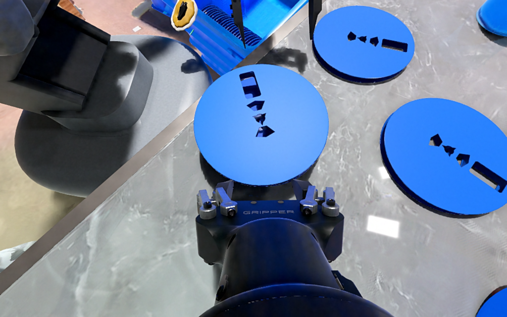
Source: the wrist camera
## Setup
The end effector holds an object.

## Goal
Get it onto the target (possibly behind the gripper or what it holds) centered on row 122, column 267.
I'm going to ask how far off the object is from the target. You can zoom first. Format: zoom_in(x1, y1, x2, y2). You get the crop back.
zoom_in(120, 40, 370, 290)
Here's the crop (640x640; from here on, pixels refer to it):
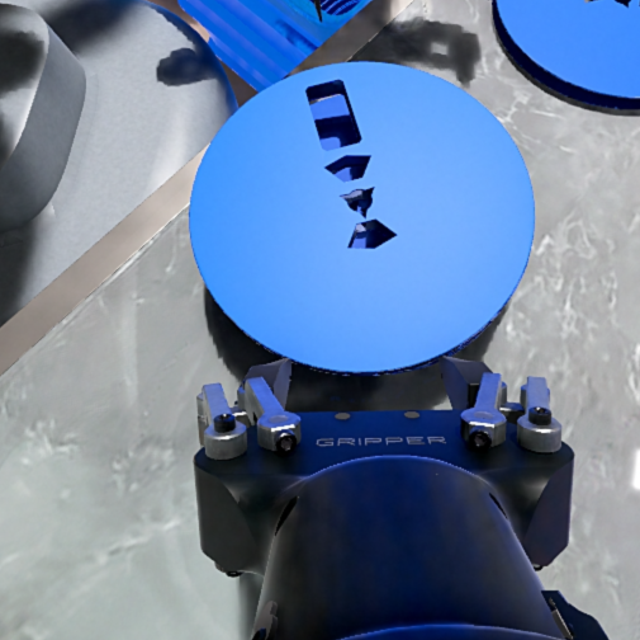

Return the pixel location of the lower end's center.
(359, 211)

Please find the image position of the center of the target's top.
(378, 212)

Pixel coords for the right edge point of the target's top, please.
(533, 215)

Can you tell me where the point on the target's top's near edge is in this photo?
(374, 362)

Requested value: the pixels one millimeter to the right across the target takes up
1.7

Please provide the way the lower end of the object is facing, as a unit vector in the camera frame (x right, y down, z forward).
[0.04, 0.29, 0.95]

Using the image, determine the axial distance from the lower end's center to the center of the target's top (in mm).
20 mm

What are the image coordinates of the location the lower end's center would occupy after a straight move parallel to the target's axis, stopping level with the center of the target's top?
(359, 228)

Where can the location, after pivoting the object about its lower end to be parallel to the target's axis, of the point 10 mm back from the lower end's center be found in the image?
(359, 201)

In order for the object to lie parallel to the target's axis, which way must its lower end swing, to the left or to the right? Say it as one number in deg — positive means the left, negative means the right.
0

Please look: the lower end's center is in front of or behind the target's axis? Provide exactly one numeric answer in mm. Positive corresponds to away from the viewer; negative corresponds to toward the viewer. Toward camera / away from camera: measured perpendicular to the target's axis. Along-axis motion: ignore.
-11
